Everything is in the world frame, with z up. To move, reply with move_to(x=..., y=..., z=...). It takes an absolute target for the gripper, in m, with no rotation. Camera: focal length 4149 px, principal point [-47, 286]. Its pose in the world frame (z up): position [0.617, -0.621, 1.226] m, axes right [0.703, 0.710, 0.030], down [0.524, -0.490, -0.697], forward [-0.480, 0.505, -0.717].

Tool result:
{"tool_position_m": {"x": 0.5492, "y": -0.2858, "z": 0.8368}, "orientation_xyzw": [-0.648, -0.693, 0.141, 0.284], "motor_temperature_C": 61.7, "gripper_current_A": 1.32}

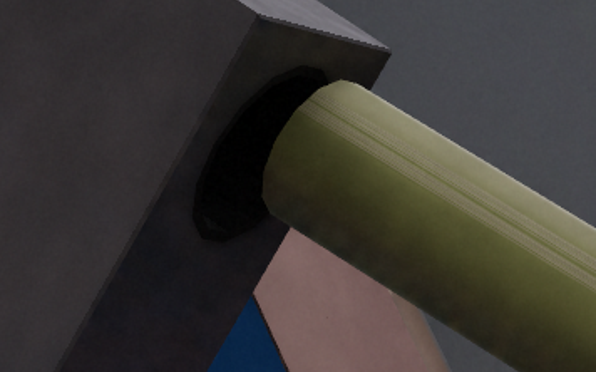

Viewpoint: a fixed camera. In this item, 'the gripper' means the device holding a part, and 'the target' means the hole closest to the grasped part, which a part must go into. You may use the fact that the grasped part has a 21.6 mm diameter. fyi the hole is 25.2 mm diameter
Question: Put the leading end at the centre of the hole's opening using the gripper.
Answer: move_to(x=0.5453, y=-0.2922, z=0.8372)
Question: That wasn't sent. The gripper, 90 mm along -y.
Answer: move_to(x=0.5492, y=-0.3758, z=0.8368)
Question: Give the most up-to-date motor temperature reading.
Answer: 61.7 C
